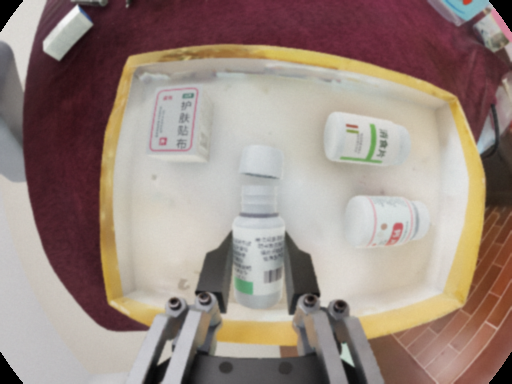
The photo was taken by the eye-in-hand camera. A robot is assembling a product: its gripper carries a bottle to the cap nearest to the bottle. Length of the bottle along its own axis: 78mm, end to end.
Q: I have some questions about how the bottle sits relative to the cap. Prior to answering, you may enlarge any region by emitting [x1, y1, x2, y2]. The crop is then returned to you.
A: [210, 140, 390, 320]
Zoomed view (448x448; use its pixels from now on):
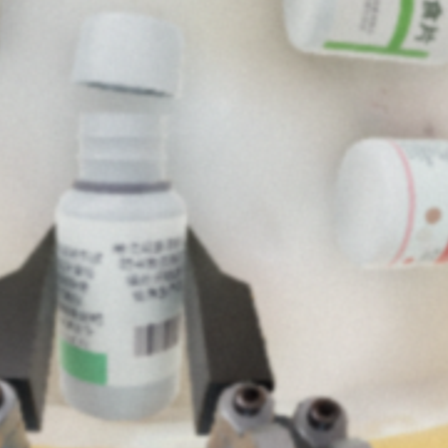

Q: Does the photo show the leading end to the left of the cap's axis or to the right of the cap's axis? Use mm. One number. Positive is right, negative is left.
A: 0.0

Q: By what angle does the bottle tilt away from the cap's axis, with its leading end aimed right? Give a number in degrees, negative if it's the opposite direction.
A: -7

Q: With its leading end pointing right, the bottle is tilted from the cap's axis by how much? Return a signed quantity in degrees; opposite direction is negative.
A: -7

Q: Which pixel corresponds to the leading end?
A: (122, 114)

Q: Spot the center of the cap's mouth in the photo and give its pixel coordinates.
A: (125, 89)

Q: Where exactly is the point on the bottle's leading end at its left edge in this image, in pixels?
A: (80, 114)

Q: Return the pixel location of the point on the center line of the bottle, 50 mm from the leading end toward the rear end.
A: (120, 304)

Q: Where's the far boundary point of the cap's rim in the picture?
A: (125, 92)

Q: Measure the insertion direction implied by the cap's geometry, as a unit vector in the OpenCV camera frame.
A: [0.14, -0.99, -0.02]

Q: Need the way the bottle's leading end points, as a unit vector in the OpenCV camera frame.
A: [0.01, -1.00, 0.00]

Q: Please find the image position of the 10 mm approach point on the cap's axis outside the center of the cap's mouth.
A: (120, 128)

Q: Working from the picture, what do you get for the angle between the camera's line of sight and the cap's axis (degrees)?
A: 86°

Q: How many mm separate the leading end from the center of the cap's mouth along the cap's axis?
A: 6.5 mm

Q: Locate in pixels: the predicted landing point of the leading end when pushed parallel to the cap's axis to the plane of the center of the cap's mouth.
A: (125, 89)

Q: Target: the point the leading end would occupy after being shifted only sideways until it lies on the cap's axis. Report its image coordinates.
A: (122, 114)

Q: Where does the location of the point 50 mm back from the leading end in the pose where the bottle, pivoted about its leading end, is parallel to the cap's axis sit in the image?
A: (96, 302)
